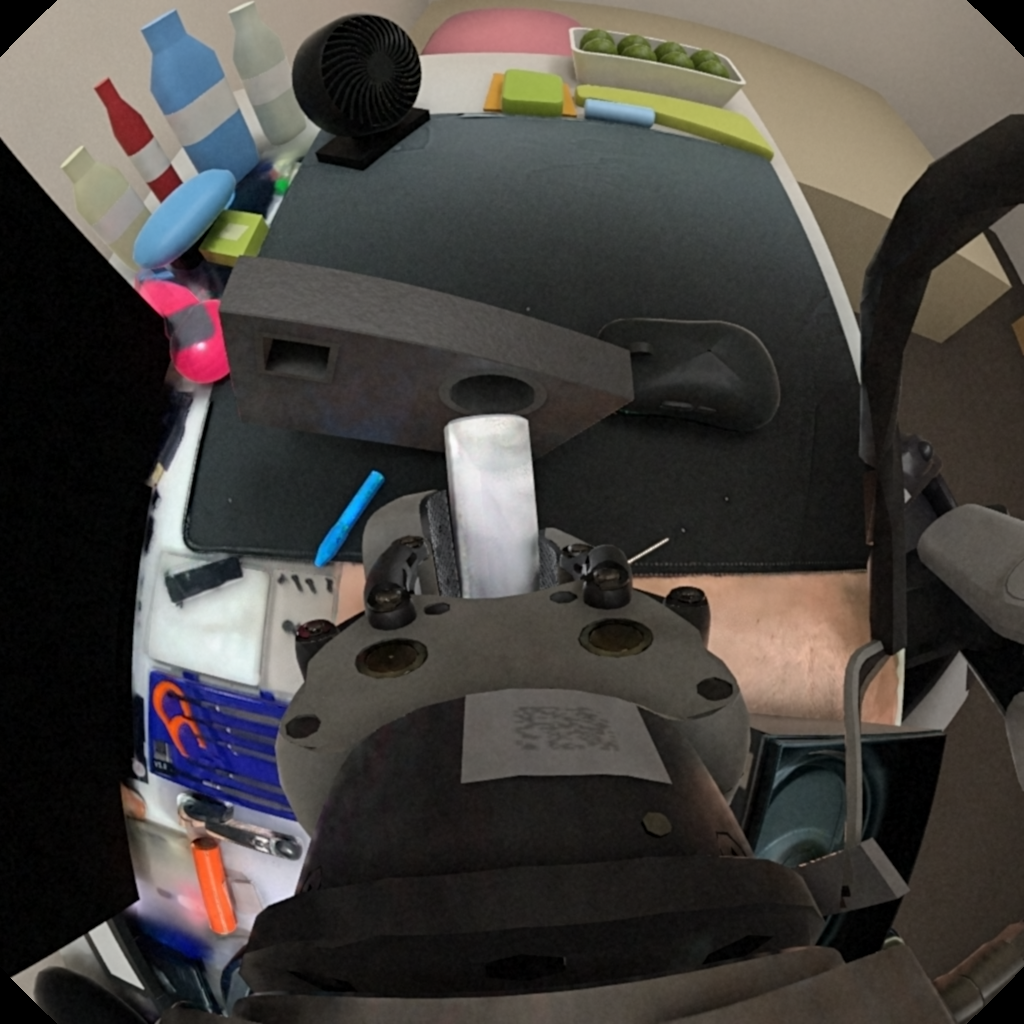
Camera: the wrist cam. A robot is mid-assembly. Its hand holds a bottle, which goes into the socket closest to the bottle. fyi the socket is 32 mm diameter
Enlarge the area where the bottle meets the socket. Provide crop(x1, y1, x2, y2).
crop(360, 280, 740, 660)
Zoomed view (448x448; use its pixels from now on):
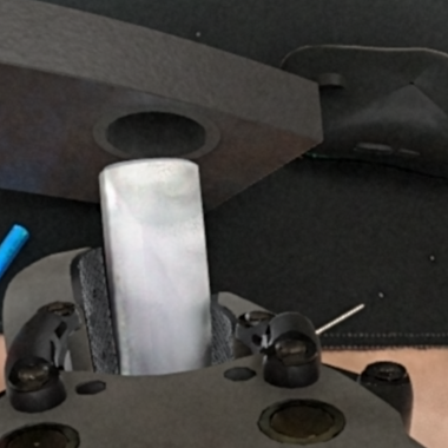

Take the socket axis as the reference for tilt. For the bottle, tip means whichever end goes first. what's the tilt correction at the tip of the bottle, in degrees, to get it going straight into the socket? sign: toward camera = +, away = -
-14°

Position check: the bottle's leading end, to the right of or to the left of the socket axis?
Left

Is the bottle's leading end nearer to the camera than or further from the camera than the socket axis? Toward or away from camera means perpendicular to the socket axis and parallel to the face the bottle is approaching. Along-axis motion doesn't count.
Further

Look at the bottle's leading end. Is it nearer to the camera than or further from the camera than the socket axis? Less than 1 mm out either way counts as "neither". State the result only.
Further

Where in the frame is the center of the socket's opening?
[156, 136]

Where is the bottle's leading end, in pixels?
[147, 164]

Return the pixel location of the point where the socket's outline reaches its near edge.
[157, 111]

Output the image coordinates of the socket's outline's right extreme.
[207, 139]

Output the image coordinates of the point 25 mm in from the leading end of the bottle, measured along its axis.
[154, 244]

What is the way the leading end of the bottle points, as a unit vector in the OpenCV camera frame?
[-0.09, -1.00, -0.02]

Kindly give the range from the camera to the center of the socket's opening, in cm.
17.5 cm

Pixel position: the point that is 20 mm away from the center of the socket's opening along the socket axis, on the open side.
[154, 195]

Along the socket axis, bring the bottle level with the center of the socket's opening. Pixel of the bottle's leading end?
[148, 139]

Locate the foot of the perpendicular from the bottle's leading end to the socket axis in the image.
[155, 161]
